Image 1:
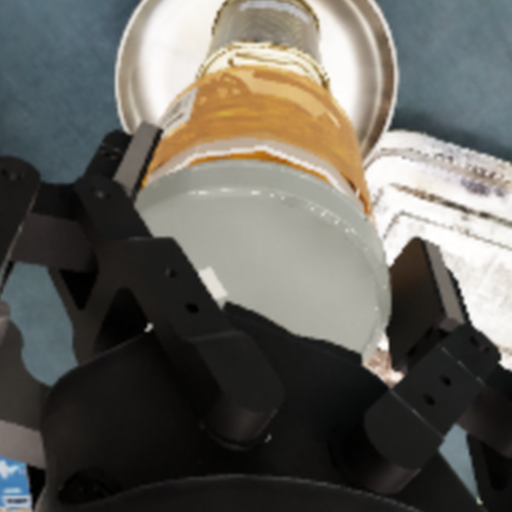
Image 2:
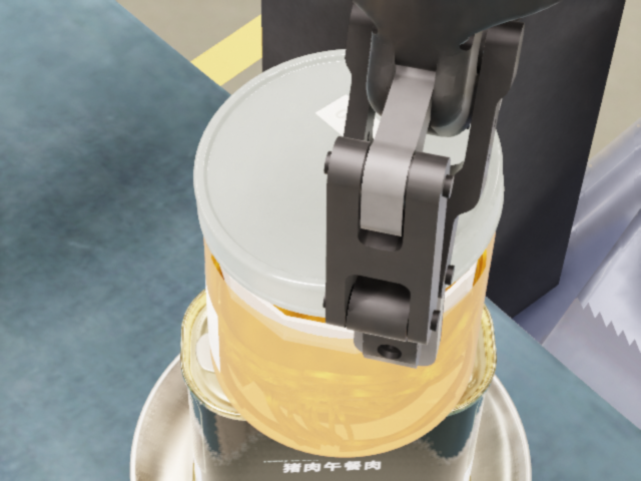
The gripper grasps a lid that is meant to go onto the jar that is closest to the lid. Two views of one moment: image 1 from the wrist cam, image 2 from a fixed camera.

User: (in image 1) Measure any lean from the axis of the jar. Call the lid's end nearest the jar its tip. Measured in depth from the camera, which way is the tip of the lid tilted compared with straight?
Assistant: Toward the camera
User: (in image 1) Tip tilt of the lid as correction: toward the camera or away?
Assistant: As correction, the tip should be tilted 5° away from the camera.
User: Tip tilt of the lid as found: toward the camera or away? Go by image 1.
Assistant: As found, the tip is tilted 5° toward the camera.
